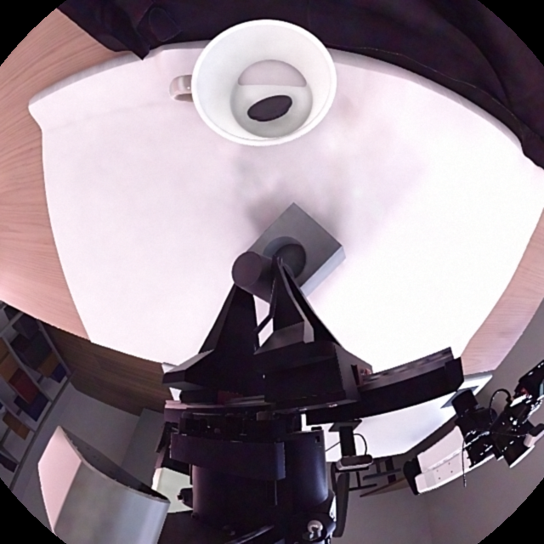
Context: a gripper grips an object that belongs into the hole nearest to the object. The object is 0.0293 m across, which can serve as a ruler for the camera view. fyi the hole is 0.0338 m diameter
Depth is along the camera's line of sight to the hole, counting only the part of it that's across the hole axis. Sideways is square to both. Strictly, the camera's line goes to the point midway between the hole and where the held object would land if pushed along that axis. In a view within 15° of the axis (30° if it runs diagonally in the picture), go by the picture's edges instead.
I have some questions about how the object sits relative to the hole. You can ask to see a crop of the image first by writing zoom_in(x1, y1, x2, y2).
zoom_in(180, 210, 330, 360)
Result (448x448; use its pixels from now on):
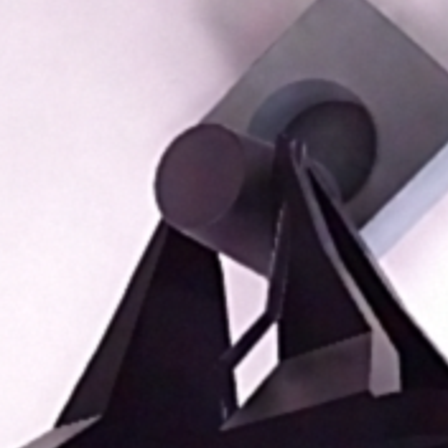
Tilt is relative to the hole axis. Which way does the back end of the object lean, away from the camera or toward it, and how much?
Away from the camera, 11.3 degrees.
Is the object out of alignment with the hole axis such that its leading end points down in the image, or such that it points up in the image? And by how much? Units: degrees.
down, 3.4 deg
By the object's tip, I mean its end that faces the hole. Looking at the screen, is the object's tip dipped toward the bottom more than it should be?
Yes
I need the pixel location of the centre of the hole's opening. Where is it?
(308, 146)
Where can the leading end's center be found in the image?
(284, 216)
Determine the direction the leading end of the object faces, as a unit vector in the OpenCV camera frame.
[0.49, 0.26, 0.83]
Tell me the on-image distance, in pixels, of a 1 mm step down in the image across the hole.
4.2
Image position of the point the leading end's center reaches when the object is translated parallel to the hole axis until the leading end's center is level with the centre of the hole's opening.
(292, 219)
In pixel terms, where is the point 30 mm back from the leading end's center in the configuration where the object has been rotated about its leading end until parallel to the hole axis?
(230, 201)
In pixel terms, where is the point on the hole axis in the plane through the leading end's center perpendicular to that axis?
(300, 141)
